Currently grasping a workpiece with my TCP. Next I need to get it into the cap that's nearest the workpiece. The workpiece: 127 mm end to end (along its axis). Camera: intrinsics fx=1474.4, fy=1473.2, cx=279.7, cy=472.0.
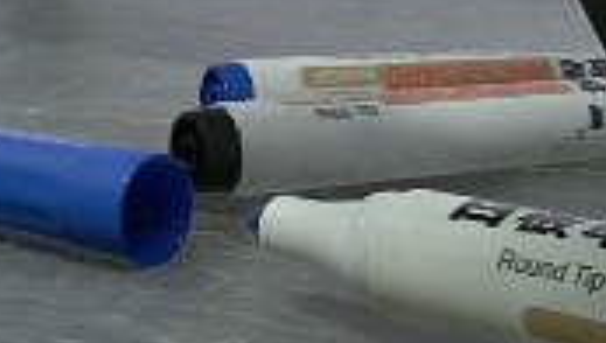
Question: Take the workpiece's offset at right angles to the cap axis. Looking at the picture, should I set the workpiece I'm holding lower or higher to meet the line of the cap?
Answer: lower
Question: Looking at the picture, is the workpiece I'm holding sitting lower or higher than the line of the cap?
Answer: higher
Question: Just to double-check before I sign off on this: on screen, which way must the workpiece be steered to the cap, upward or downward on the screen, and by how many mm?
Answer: Downward, 1.1 mm
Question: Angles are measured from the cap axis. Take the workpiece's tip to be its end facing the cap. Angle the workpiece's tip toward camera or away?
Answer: toward
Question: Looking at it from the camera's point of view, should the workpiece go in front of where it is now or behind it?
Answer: behind
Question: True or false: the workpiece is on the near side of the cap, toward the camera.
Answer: True
